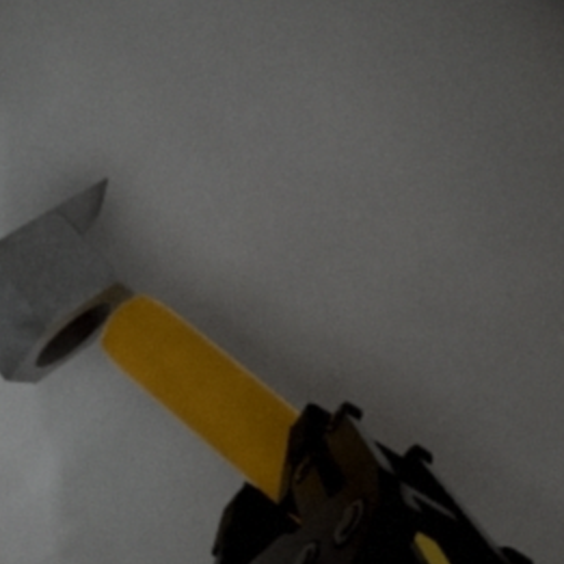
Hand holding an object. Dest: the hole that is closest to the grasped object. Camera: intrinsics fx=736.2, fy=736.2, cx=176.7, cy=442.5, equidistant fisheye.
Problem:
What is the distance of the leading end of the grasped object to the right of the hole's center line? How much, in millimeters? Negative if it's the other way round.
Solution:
10.6
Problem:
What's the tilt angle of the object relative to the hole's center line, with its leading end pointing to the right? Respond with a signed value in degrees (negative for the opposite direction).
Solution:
-10
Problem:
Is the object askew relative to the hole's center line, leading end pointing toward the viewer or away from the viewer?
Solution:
away
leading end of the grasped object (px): [117, 316]
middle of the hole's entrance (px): [73, 335]
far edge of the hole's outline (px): [82, 343]
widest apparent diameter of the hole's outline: 96 px
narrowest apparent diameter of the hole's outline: 24 px
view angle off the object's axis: 74°
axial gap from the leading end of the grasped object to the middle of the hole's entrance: 3.4 mm
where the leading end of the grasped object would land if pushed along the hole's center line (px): [108, 306]
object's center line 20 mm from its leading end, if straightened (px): [173, 381]
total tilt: 10°
